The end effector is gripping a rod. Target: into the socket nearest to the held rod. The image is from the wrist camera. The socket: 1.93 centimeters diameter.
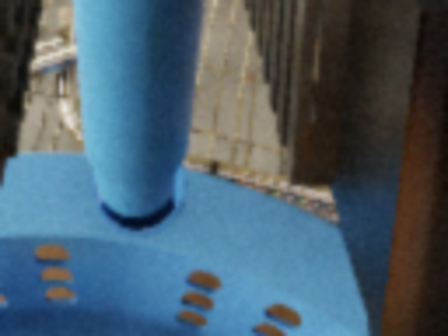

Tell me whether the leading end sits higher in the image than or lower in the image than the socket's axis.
Lower
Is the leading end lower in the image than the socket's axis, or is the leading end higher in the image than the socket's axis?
Lower
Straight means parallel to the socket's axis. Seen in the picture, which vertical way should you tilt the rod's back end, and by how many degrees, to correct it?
Down, 9°
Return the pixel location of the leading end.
[135, 177]
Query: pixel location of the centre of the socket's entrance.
[139, 184]
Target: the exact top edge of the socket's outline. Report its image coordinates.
[139, 141]
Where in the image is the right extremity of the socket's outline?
[181, 184]
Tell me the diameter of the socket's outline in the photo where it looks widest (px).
89 px
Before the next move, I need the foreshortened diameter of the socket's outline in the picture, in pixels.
83 px
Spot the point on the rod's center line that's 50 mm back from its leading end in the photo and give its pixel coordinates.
[138, 51]
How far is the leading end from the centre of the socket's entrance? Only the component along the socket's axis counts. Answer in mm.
Unclear from nearly end-on: probably 0 to 19 mm. A side view would help.
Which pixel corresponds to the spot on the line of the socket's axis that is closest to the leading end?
[139, 164]
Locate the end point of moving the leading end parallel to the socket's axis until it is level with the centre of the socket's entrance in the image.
[135, 196]
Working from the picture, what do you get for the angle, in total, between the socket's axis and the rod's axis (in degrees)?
9 deg
